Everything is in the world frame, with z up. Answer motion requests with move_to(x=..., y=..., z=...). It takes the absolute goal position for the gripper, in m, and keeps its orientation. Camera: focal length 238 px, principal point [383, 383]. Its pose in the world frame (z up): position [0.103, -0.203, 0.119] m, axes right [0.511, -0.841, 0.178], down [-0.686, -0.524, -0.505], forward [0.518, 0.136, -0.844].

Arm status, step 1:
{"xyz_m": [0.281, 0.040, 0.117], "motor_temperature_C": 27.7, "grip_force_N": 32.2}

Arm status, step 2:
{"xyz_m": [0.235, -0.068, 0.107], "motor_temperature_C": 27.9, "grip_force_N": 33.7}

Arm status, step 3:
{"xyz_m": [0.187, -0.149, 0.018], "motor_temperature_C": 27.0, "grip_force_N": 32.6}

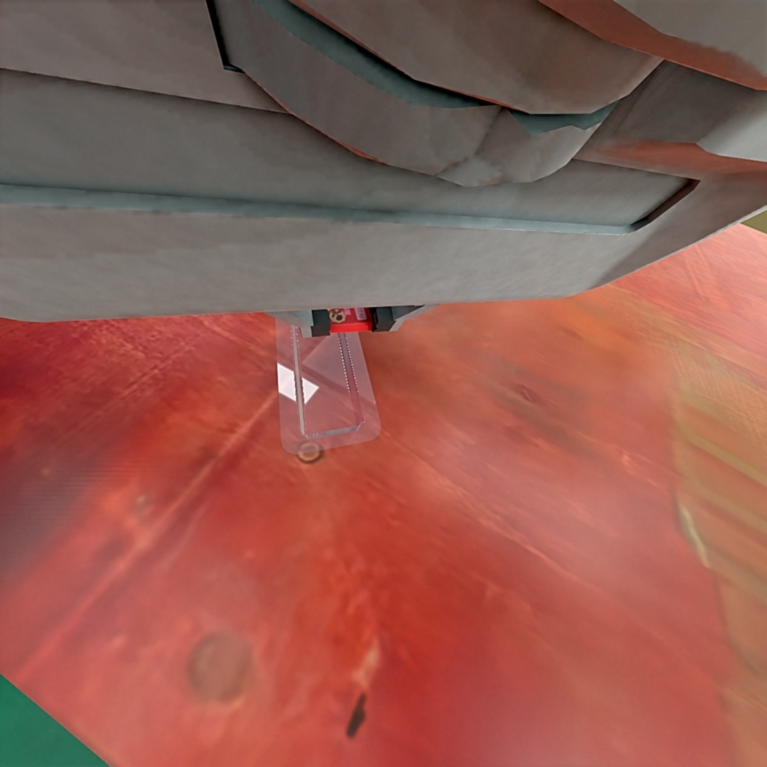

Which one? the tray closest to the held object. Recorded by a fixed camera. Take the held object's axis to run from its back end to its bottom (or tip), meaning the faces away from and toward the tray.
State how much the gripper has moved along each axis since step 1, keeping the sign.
[-0.094, -0.189, -0.099]

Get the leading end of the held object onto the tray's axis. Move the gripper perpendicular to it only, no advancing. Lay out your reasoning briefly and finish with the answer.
Now at [0.187, -0.149, 0.018]
Move by [-0.013, 0.012, 0.000]
x: 0.187 - 0.013 = 0.174
y: -0.149 + 0.012 = -0.137
z: 0.018 + 0.000 = 0.018
Answer: move_to(x=0.174, y=-0.137, z=0.018)

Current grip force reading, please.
32.6 N

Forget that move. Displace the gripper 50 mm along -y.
move_to(x=0.187, y=-0.199, z=0.018)
